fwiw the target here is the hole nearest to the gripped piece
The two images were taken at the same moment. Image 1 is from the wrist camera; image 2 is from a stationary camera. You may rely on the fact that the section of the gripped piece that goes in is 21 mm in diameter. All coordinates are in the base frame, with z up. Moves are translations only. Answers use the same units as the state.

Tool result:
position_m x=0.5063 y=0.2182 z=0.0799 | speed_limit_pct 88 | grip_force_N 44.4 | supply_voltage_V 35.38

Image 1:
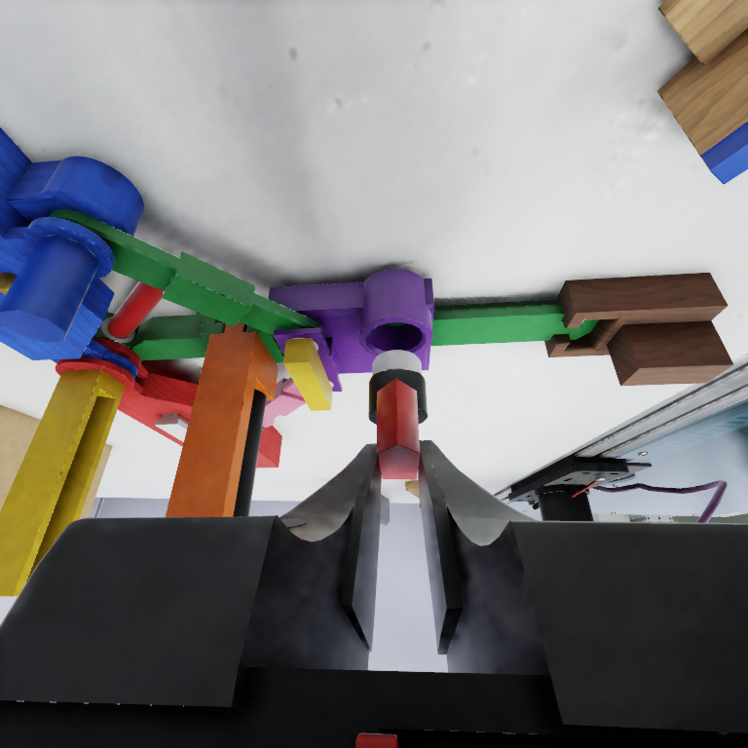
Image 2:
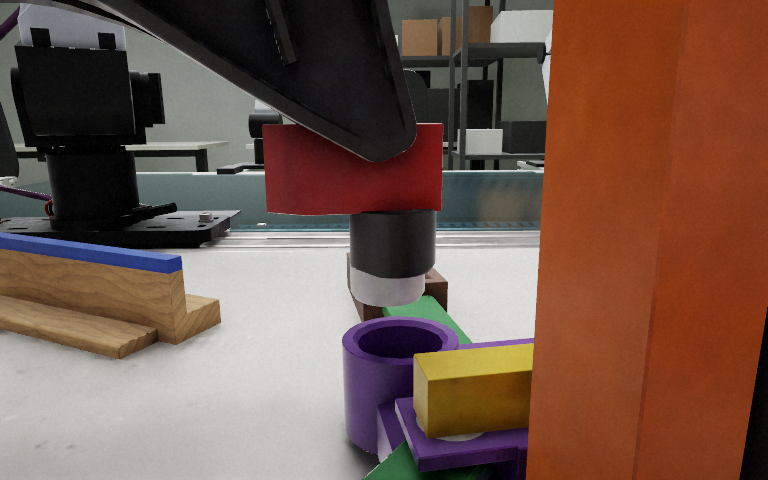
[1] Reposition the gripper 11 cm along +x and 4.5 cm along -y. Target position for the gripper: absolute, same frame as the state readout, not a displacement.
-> x=0.6163 y=0.1732 z=0.0799

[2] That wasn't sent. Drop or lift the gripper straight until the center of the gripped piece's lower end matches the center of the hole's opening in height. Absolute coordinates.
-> x=0.5063 y=0.2182 z=0.0669
